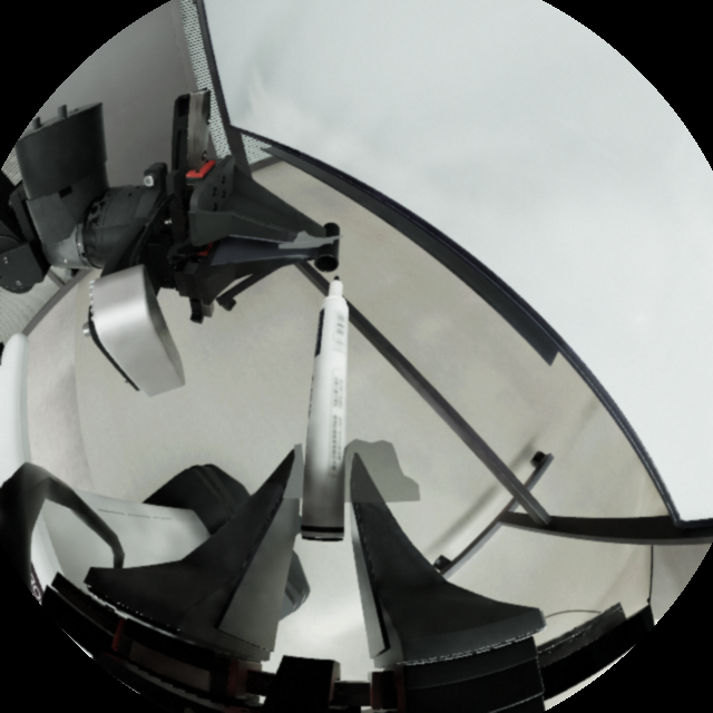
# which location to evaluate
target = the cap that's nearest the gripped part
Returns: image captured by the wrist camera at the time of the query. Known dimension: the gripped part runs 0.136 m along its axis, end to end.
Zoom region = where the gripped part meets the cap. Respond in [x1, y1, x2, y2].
[280, 230, 400, 350]
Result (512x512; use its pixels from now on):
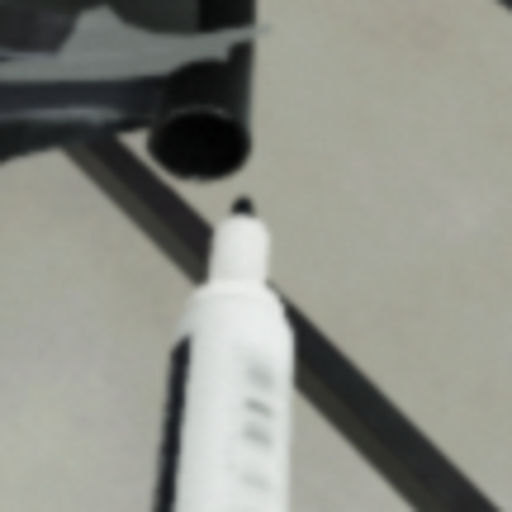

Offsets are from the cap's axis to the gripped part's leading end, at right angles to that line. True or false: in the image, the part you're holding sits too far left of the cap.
False

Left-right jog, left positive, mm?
7 mm

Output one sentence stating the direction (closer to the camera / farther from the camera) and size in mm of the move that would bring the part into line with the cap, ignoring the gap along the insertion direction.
Move it 7 mm closer to the camera.

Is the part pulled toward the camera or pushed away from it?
pushed

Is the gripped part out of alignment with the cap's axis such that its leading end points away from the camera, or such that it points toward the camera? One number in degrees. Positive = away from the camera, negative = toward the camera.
4

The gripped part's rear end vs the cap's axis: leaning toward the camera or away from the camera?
Toward
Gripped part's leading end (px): [243, 199]
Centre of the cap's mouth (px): [199, 146]
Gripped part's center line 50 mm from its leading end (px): [221, 487]
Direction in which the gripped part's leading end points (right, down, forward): [0.00, -0.83, 0.55]
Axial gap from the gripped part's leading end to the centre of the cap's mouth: 3 mm
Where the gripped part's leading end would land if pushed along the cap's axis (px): [244, 185]
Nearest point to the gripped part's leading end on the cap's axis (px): [197, 160]
